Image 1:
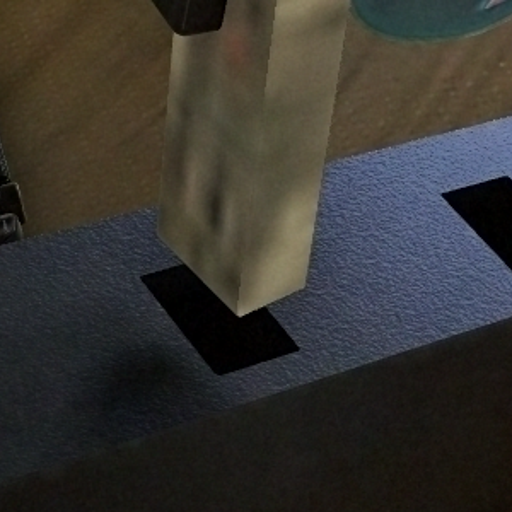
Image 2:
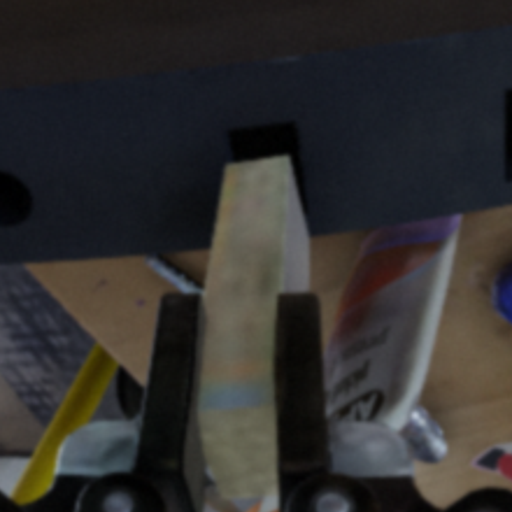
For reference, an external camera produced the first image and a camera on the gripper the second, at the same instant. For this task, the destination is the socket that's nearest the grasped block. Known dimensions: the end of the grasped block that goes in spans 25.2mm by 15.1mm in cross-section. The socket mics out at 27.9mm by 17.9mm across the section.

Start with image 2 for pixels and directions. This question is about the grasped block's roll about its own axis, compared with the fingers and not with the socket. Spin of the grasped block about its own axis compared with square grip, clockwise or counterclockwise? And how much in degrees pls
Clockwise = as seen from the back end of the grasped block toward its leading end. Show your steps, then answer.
Across its leading end, its midline runs from (237, 207) to (299, 198)
Square in the fingers, that would run from (236, 202) to (300, 202)
So it's rolled about 10° counterclockwise
Answer: 10° counterclockwise
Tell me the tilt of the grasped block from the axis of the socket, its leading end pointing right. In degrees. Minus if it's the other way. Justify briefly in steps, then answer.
Leading end at (268, 202)
50 mm back along its center line: (254, 351)
If it were straight, that would be at (279, 351)
The difference has a component of 24.3 px left
At about 5.42 px/mm, that's 24.3 / 5.42 = 4.5 mm
Its back end leans asin(4.5 / 50) = 5° that way, so its leading end points right
Answer: 5
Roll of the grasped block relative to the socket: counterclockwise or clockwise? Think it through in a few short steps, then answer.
Across its leading end, its midline runs from (237, 207) to (299, 198)
Matched to the socket, that would run from (236, 205) to (300, 200)
So it's rolled about 5° counterclockwise
Answer: counterclockwise
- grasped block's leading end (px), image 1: (230, 261)
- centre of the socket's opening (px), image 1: (219, 313)
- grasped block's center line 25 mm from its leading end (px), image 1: (242, 152)
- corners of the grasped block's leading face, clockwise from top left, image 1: (154, 234), (223, 206), (307, 288), (238, 319)
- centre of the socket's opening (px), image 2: (266, 173)
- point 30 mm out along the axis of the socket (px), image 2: (271, 247)
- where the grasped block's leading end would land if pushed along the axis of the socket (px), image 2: (266, 174)
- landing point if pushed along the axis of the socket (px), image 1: (219, 313)
